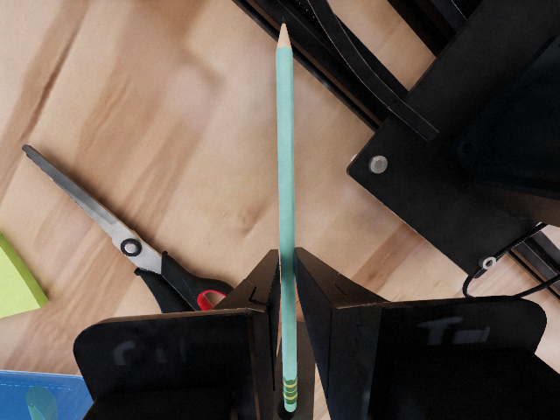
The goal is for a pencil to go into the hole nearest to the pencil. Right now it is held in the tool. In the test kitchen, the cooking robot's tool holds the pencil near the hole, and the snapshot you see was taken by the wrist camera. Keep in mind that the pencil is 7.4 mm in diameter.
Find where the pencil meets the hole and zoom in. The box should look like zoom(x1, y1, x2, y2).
zoom(250, 320, 350, 420)
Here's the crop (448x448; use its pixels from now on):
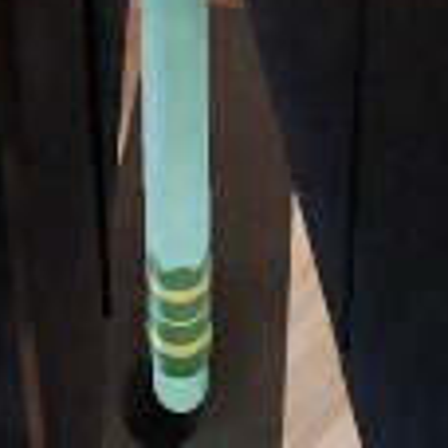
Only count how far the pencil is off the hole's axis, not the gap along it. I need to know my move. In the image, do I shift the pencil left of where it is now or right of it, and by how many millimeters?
Left of it, 2.3 mm
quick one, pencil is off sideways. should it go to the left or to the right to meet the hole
to the left
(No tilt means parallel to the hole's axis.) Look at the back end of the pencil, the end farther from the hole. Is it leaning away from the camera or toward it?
Away
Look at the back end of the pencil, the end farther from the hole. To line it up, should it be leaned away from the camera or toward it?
Toward it
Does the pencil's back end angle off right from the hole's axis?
no
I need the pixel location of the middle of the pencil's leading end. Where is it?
(180,389)
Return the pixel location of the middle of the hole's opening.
(160,401)
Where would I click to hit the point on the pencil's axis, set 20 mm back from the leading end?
(177,237)
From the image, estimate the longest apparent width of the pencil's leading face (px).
55
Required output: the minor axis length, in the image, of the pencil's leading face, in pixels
53
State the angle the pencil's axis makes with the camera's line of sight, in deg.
41
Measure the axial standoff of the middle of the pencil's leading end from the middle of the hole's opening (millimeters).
2.8
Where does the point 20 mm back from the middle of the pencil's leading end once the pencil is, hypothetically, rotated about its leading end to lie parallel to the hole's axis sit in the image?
(182,269)
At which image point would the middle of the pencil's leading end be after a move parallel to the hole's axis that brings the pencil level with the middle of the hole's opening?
(180,405)
